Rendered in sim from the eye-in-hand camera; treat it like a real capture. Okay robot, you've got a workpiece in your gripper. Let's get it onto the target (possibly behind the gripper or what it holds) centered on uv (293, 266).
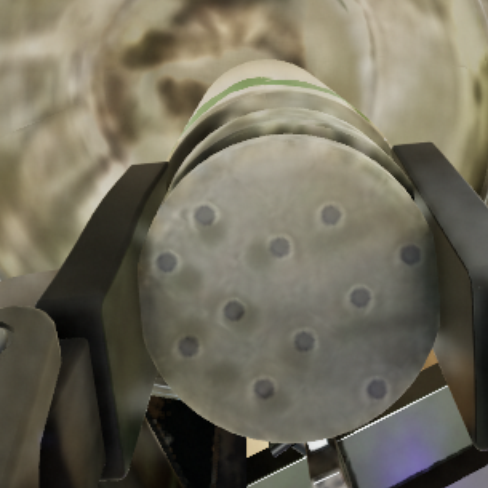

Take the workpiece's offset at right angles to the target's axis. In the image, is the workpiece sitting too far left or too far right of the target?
Left

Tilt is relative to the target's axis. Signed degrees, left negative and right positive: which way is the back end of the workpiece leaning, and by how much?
-3°

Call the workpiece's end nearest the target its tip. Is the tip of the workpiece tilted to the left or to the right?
The tip is tilted to the right.

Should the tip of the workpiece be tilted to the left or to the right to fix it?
The tip should be tilted to the left.
